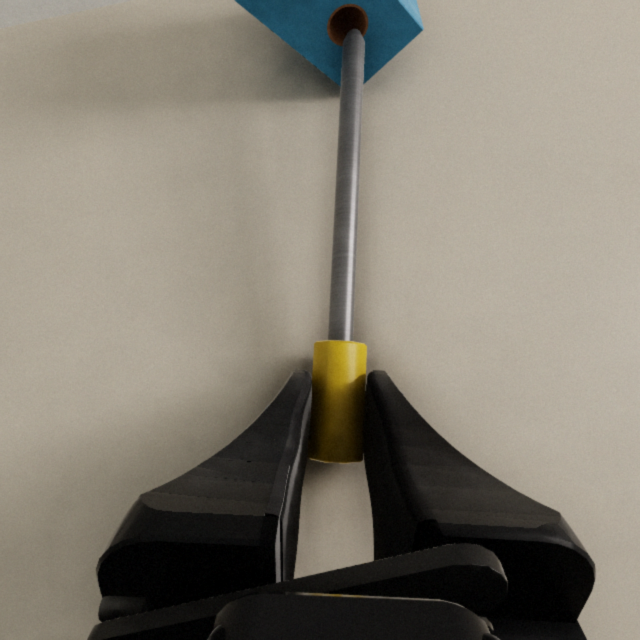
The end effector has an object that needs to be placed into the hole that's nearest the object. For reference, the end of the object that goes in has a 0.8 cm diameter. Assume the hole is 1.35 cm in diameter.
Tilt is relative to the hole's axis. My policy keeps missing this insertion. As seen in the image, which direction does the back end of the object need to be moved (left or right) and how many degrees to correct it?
Right, 10 degrees
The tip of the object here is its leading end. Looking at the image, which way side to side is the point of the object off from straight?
Right
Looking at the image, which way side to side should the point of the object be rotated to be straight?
Left
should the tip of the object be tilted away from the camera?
yes
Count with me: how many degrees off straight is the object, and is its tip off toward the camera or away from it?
6 degrees, toward the camera.
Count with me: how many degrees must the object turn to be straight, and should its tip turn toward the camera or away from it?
6 degrees, away from the camera.
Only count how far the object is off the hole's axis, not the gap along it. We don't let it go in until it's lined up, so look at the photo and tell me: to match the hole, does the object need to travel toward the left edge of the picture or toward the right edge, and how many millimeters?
Toward the left edge, 1.8 mm
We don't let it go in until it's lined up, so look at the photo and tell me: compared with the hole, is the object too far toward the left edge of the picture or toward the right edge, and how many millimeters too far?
Toward the right edge, 1.8 mm
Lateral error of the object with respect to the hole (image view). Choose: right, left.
Right
